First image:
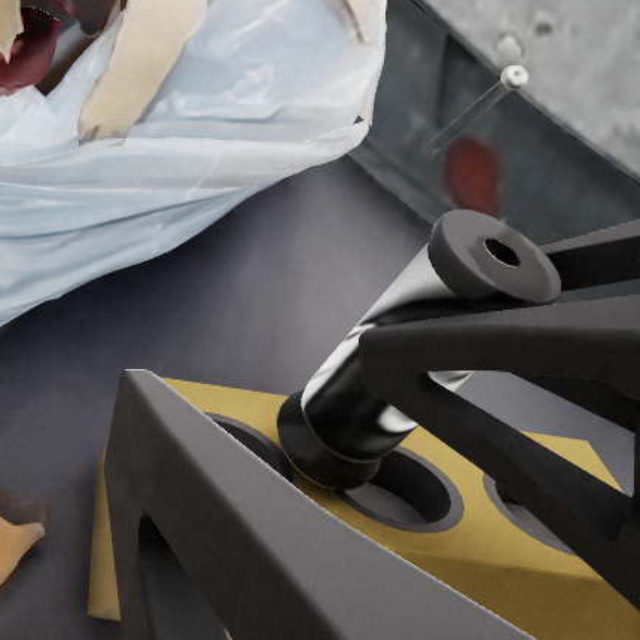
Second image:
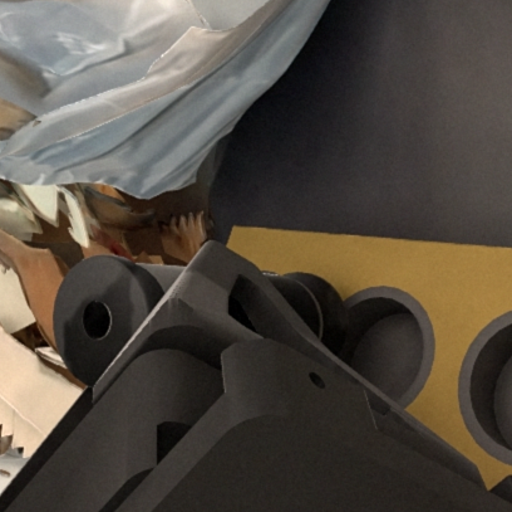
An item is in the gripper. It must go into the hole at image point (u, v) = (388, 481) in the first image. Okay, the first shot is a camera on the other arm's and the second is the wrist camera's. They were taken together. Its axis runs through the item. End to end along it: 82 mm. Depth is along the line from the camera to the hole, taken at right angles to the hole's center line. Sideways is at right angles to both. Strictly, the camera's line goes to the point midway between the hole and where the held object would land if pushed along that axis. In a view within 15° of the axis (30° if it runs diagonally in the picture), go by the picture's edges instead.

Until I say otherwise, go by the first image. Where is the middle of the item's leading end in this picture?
x=322, y=445
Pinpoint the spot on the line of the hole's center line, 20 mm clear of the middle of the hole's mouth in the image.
x=413, y=424
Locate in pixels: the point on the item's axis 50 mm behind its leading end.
x=424, y=337
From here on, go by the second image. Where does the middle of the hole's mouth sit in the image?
x=371, y=352
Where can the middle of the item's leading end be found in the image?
x=306, y=324
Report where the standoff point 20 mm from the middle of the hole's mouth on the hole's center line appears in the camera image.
x=330, y=328
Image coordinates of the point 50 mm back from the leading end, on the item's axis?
x=195, y=322
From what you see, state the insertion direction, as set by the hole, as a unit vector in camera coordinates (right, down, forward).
[0.62, 0.43, 0.66]
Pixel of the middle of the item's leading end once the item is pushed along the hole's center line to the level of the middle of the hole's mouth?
x=319, y=331
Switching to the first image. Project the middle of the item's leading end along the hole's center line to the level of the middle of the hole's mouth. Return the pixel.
x=315, y=463
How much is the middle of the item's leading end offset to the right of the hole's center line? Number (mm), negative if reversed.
-18.5
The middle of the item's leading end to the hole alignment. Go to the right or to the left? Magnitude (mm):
right, 18.5 mm
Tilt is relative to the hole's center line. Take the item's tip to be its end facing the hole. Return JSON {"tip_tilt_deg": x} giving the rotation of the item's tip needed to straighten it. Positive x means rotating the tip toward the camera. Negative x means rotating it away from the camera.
{"tip_tilt_deg": 11.8}
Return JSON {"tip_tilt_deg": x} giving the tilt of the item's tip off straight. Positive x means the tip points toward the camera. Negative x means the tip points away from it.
{"tip_tilt_deg": -11.8}
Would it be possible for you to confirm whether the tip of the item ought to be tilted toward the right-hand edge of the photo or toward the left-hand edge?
It ought to be tilted toward the right-hand edge.
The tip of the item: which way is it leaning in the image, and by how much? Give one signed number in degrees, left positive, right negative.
14.6°
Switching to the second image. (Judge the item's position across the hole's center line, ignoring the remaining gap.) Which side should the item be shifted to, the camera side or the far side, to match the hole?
The camera side, 19.4 mm.
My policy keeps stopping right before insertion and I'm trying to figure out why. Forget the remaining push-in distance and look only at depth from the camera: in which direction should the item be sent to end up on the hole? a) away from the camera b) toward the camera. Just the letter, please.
b
